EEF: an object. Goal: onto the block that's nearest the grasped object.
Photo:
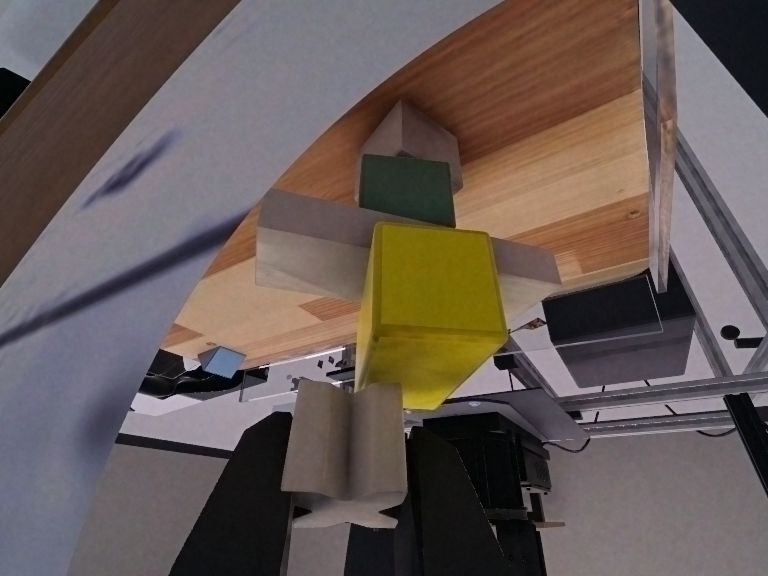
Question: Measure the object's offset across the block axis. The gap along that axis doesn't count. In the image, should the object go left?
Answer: No
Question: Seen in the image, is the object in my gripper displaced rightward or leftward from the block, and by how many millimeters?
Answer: Leftward, 16 mm
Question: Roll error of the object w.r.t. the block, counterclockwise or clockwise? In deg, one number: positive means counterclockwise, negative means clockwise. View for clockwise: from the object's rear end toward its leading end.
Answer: 4
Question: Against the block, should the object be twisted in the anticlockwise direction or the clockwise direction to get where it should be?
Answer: clockwise
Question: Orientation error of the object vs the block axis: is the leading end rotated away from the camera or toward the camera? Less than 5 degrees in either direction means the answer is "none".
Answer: away
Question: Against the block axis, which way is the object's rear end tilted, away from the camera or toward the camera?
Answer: toward
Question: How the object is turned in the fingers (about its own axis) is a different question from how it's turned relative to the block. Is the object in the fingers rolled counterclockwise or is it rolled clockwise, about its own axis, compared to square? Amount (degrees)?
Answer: counterclockwise, 5 degrees
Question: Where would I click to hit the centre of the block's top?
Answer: (413, 382)
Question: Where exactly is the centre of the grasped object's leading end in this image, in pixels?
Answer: (351, 406)
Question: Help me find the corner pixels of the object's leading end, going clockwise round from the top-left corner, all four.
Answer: (299, 379), (403, 381), (395, 429), (307, 428)
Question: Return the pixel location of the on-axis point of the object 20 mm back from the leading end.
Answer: (346, 489)
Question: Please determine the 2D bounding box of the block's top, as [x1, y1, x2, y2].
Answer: [353, 332, 511, 410]
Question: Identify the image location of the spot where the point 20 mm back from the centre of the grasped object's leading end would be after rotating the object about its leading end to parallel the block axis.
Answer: (346, 494)
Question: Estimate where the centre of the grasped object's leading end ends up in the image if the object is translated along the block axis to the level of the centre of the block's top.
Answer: (352, 382)
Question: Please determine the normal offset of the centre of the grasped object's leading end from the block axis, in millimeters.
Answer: 16 mm
